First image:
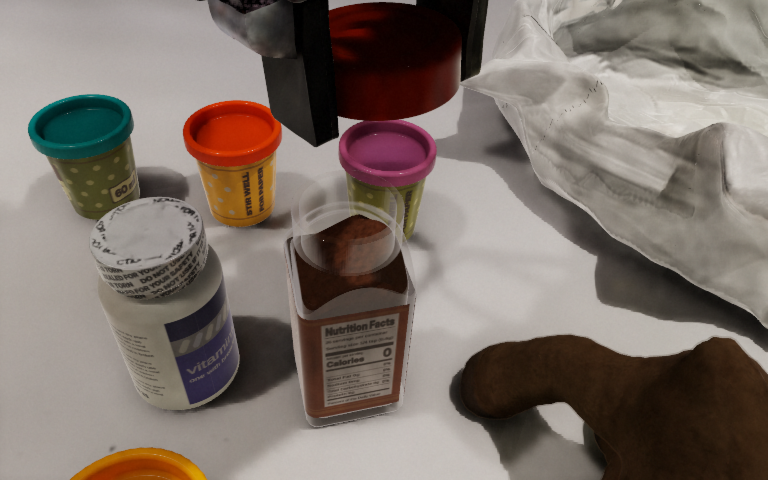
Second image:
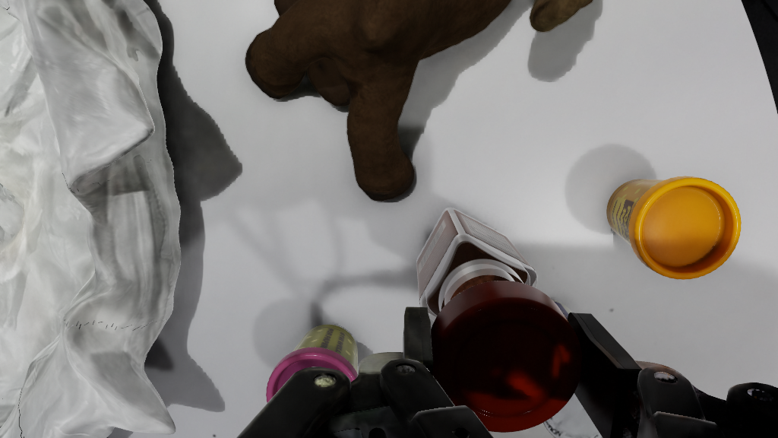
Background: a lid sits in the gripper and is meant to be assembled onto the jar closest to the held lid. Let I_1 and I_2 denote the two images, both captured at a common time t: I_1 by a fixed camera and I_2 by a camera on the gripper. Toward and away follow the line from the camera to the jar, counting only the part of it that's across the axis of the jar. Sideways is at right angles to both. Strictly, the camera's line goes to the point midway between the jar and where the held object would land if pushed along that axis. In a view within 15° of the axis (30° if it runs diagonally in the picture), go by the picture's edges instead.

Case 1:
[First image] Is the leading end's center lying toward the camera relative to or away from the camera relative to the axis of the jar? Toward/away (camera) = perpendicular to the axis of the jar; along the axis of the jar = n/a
Toward
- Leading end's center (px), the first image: (379, 80)
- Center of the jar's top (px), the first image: (348, 204)
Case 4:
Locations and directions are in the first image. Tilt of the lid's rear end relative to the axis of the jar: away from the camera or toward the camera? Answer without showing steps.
Away
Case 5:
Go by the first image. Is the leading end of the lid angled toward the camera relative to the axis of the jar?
Yes
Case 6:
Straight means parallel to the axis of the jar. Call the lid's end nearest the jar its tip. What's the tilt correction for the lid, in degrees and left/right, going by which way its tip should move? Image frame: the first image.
4° left
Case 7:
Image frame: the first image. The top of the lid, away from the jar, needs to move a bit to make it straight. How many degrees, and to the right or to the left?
4° to the right
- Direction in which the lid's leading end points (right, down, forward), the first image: [0.02, 0.75, 0.66]
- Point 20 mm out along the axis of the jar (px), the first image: (348, 155)
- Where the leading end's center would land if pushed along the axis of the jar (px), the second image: (477, 294)
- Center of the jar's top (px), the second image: (487, 314)
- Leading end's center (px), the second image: (498, 345)
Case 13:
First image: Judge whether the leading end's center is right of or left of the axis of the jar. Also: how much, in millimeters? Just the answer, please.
Right, 9 mm
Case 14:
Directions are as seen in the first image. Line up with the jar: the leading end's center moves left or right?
Left
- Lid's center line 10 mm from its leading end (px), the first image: (378, 45)
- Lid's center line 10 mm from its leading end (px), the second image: (504, 362)
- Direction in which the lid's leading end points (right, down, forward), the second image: [0.01, -0.26, 0.96]
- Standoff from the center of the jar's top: 48 mm
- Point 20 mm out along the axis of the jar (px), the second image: (495, 333)
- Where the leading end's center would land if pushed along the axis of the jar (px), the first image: (373, 211)
